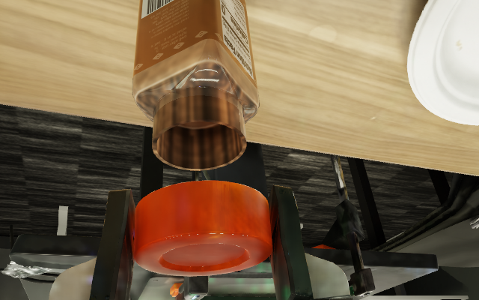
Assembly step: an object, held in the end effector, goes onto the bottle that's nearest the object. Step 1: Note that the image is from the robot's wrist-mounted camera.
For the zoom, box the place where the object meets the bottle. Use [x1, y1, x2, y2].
[60, 0, 330, 270]
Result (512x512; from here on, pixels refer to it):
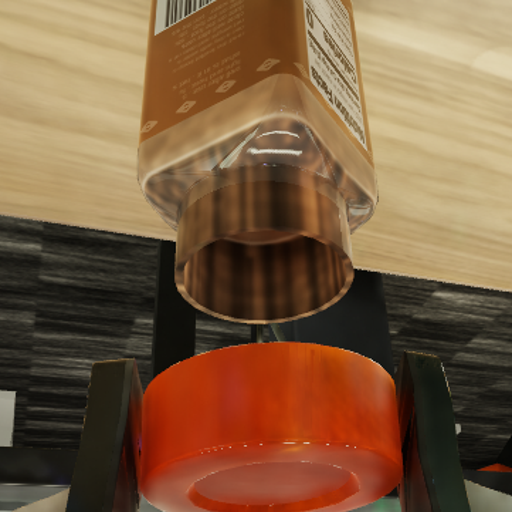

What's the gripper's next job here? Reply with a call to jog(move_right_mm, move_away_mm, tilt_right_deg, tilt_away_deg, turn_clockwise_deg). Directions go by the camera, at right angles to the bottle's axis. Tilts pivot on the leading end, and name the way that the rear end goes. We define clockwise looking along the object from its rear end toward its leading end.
jog(-0.3, 7.8, 0, 0, 0)
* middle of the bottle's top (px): (265, 279)
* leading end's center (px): (271, 400)
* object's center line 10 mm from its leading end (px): (273, 454)
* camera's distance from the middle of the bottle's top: 15.5 cm
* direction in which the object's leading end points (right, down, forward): [-0.08, -0.84, 0.53]
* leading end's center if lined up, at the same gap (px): (269, 417)
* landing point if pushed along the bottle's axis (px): (266, 258)
